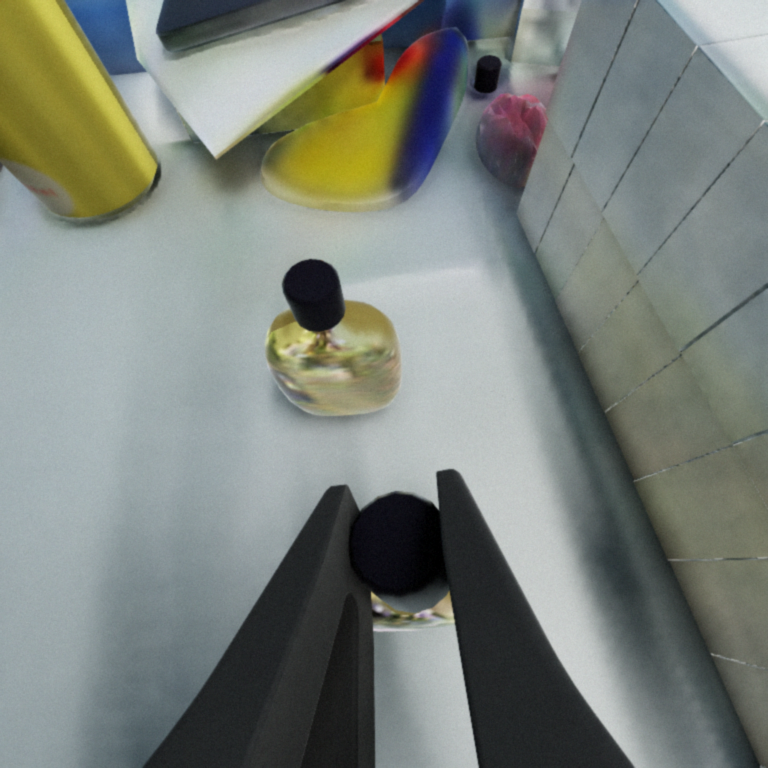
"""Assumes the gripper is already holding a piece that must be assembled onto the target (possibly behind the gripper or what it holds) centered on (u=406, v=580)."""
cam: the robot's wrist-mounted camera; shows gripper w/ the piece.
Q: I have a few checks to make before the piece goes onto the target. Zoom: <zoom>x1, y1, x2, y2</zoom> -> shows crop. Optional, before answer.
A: <zoom>320, 490, 480, 650</zoom>
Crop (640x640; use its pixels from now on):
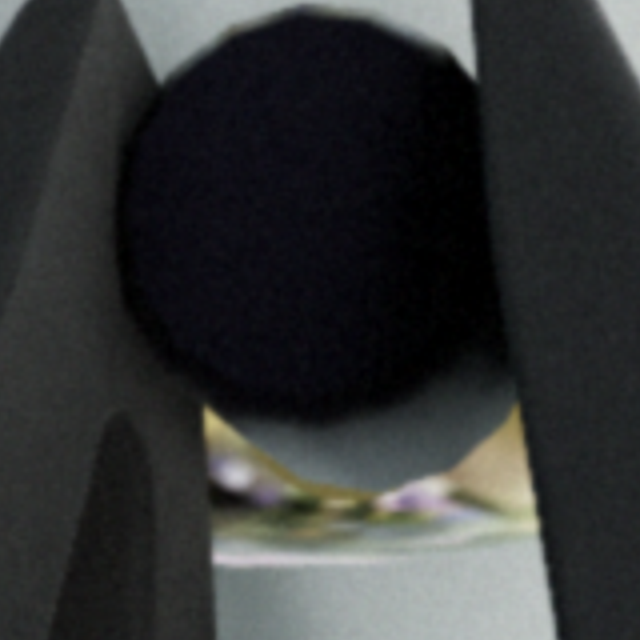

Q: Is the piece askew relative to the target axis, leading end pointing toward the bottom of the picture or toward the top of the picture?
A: down

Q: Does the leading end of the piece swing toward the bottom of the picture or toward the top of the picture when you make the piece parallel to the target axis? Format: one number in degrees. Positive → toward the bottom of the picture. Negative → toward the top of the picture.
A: -13

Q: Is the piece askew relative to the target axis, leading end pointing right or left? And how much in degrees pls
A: right, 10°

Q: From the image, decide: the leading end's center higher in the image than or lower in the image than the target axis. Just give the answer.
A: higher

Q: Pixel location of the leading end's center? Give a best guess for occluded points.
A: [367, 291]

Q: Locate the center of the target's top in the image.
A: [345, 362]

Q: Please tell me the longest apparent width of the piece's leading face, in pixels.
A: 382 px

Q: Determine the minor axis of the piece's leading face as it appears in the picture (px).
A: 349 px

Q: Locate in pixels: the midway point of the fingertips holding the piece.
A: [316, 32]

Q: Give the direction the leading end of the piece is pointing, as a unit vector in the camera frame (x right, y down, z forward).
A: [0.21, 0.59, 0.78]

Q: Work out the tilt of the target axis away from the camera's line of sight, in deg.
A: 1°

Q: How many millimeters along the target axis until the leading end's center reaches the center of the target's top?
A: Can't tell exactly from nearly end-on: about 2 to 13 mm. A look from the side would help.

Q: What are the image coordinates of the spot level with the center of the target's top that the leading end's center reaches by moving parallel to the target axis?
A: [364, 294]
